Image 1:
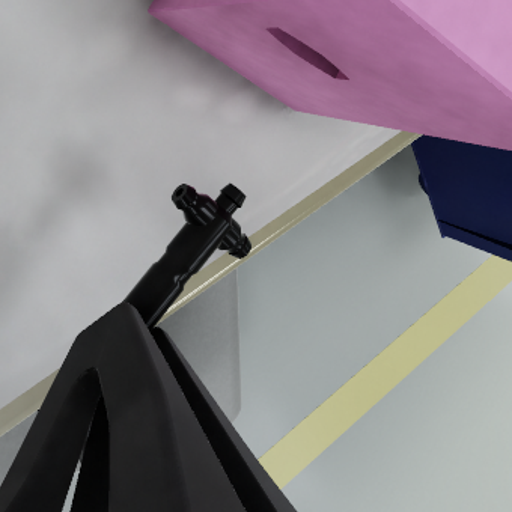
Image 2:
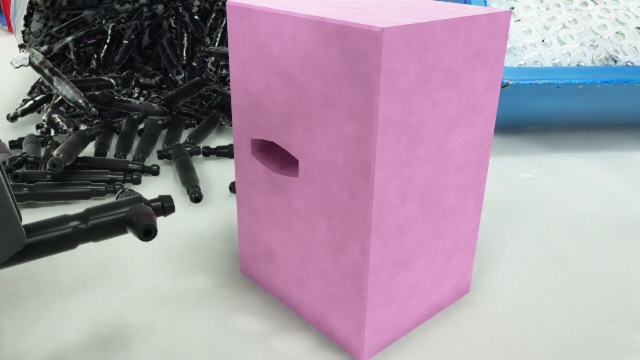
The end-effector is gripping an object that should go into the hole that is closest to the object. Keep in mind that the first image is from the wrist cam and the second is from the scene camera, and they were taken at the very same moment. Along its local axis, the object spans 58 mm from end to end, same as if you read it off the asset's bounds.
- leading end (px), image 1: (237, 189)
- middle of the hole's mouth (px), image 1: (307, 54)
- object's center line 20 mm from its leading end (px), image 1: (178, 263)
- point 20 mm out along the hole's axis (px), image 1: (266, 135)
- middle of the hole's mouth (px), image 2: (273, 157)
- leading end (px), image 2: (172, 203)
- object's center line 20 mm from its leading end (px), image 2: (86, 226)
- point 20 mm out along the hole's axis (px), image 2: (212, 175)
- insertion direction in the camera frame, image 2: [0.75, -0.26, 0.61]
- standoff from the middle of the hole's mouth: 32.7 mm
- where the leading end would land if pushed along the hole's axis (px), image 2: (278, 169)
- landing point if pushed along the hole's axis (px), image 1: (305, 58)
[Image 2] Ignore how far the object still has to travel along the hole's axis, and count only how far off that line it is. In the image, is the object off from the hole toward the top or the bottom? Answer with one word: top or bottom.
bottom
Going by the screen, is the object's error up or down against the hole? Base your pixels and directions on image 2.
The error is down on the screen.
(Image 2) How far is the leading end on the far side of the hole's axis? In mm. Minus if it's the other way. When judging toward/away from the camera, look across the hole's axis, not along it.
-0.3
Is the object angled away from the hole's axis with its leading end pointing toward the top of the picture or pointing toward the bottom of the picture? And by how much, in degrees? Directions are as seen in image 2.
2 degrees down
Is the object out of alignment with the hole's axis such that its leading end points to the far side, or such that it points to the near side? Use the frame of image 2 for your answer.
near side
